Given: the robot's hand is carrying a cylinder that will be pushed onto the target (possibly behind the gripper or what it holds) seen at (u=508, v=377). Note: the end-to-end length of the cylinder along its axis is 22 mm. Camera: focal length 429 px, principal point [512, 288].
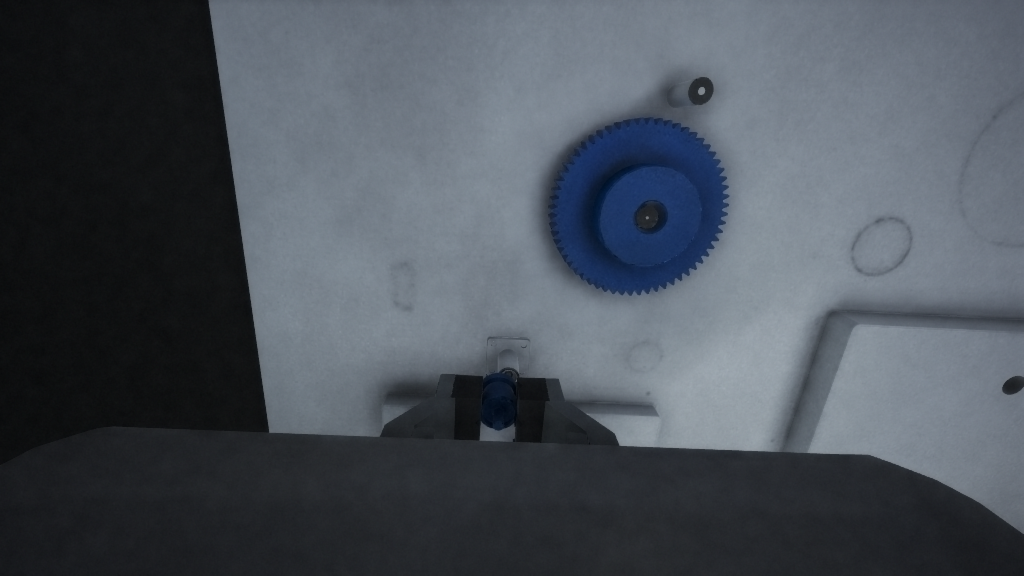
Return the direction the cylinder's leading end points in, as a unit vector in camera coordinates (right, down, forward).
[-0.03, -0.31, 0.95]
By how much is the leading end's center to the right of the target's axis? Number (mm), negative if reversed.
-4
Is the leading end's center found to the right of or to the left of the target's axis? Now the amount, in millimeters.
4 mm left
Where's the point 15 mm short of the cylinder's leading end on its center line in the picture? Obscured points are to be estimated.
[498, 413]
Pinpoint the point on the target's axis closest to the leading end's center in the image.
[508, 384]
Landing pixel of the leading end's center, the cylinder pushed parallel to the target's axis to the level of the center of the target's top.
[498, 382]
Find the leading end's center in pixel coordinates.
[498, 389]
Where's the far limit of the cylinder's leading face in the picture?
[498, 406]
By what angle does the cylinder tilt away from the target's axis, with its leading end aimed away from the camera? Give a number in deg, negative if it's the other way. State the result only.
1
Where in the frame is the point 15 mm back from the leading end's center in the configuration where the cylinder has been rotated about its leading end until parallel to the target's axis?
[498, 413]
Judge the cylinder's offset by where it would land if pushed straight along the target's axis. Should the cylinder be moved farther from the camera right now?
No
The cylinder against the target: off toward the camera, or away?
away
